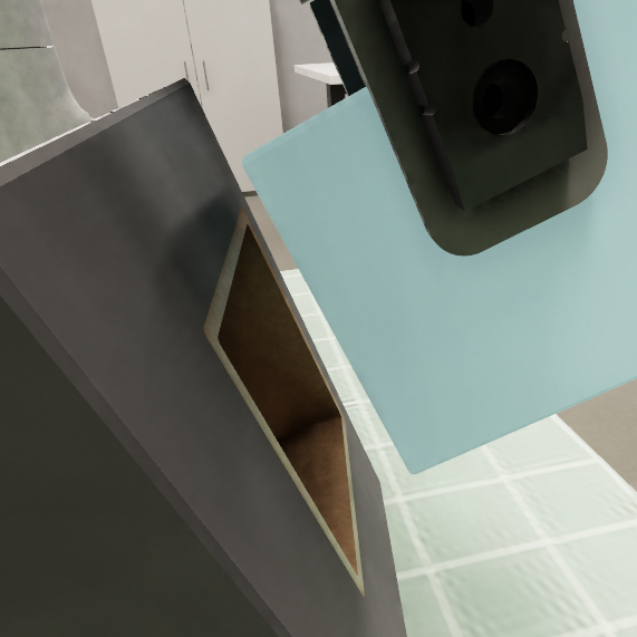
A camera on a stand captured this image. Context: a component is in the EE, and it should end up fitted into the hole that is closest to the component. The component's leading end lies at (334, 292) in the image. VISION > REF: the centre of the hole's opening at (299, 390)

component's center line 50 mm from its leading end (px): (608, 154)
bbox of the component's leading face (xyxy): [237, 141, 411, 478]
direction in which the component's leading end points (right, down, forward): [-0.90, 0.41, 0.17]
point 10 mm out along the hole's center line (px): (347, 372)
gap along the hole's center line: 13.7 mm
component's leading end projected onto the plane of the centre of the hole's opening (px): (264, 319)
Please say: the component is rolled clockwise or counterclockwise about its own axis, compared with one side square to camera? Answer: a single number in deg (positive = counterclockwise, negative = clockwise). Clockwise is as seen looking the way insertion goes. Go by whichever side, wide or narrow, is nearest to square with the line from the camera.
14
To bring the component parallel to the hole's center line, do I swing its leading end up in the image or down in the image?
up
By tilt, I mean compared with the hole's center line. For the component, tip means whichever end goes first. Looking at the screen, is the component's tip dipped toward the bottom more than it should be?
Yes
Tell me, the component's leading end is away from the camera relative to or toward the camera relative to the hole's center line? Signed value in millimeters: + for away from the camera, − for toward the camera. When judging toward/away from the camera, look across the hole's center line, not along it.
-5.8
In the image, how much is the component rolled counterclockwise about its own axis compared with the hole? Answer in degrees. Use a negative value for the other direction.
-7
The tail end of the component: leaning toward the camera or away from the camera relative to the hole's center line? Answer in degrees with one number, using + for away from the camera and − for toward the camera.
-1
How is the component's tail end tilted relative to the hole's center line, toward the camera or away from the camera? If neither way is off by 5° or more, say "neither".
neither
